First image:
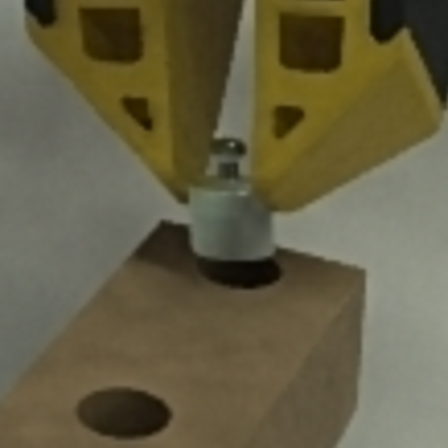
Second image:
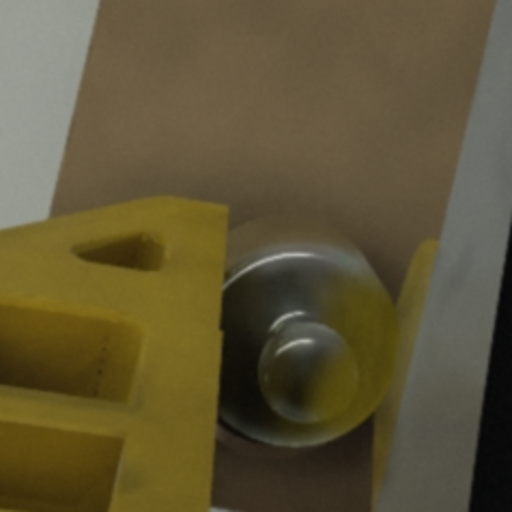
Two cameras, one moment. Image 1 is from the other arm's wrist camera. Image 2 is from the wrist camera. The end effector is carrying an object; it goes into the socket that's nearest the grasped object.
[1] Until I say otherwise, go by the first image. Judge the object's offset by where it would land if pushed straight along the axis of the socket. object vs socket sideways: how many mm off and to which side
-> 1.1 mm, left
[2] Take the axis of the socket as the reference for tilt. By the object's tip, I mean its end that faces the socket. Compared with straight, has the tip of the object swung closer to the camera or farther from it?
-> closer
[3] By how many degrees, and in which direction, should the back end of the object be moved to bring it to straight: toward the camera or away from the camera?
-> 14°, toward the camera
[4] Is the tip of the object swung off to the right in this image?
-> Yes.
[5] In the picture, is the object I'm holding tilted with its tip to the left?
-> No
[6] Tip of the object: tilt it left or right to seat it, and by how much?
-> Left by 3°
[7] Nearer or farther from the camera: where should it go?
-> farther
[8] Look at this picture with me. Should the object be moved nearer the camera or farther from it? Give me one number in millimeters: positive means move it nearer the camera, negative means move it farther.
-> -4.3 mm
